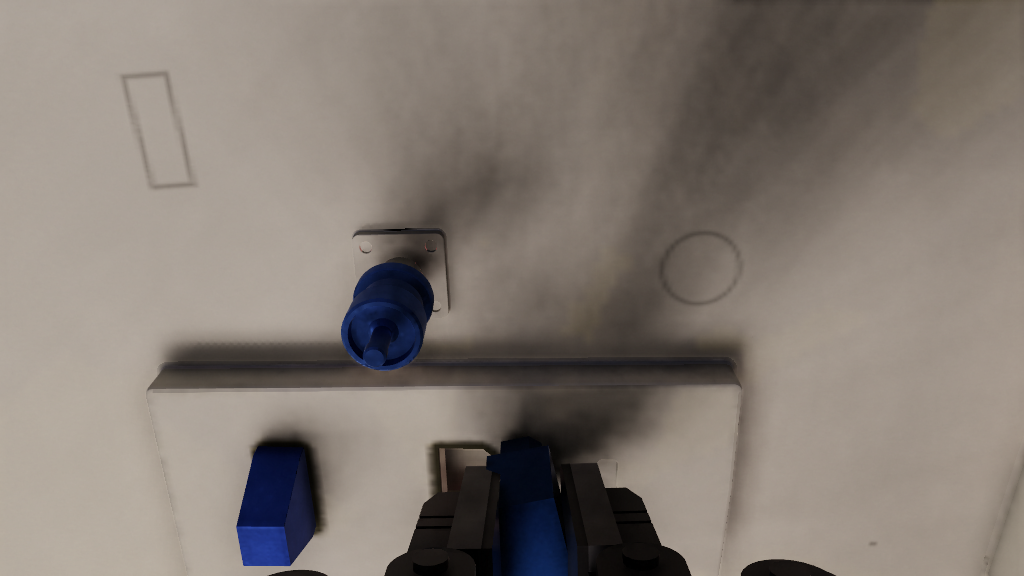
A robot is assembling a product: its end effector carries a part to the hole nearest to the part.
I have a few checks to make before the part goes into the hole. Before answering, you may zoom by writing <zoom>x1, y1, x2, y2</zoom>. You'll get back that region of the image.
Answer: <zoom>390, 306, 660, 576</zoom>
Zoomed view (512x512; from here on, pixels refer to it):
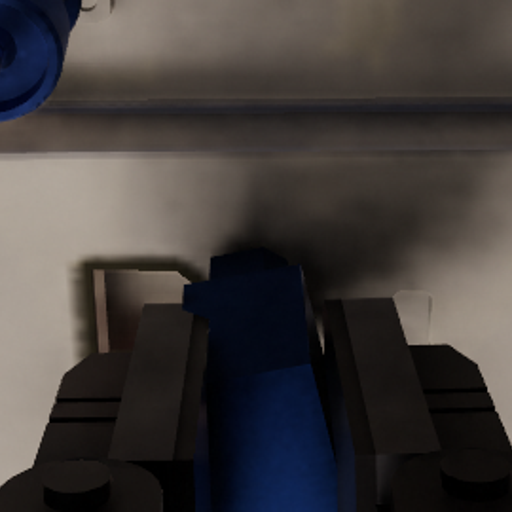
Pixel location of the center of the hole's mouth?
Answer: (148, 345)
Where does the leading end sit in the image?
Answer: (262, 316)
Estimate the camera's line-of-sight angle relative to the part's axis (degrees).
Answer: 32.3°
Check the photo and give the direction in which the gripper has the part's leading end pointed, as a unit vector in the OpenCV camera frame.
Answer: [0.00, -0.33, 0.94]
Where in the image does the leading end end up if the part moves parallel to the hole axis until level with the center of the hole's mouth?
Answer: (262, 308)
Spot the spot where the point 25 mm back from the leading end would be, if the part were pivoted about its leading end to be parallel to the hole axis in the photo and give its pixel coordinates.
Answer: (266, 488)
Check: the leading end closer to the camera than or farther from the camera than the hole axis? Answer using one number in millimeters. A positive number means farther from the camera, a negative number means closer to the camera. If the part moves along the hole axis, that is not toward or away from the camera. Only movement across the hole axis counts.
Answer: -5.5
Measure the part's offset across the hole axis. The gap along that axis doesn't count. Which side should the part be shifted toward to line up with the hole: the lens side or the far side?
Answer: the far side
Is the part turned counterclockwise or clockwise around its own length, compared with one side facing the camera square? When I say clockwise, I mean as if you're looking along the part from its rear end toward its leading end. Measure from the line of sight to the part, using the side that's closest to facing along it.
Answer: counterclockwise
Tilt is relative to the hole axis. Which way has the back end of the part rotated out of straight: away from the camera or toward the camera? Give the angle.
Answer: Toward the camera, 5.4°
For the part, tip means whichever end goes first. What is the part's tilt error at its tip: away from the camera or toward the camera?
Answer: The tip is off by 5.4° away from the camera.
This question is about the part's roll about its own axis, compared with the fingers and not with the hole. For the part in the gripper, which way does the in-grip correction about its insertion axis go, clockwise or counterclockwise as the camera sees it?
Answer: clockwise
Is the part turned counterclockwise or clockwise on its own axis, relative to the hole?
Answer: counterclockwise
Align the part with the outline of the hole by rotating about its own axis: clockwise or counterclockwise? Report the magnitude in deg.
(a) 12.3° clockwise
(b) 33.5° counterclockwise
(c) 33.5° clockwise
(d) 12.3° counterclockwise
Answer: a
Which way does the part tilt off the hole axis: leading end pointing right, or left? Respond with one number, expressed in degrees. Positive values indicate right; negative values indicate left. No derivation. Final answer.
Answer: -0.3
